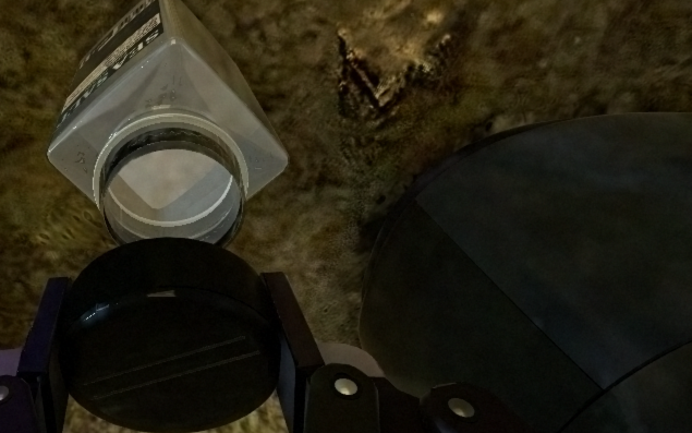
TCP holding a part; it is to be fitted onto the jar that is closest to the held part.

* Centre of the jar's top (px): (172, 211)
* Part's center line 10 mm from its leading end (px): (168, 341)
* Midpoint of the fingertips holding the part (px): (166, 295)
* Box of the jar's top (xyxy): [99, 145, 246, 268]
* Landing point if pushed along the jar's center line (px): (162, 233)
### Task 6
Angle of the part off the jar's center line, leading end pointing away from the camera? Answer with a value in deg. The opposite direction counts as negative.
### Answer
-5
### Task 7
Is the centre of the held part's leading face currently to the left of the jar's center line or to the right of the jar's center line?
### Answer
Left
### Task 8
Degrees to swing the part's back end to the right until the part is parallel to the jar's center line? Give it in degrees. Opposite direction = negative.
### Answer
1
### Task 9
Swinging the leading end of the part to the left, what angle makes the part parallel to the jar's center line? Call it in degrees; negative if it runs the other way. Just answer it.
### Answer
1
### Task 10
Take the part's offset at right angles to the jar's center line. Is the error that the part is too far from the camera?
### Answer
Yes
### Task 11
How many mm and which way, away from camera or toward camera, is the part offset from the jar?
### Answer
8.6 mm away from the camera.
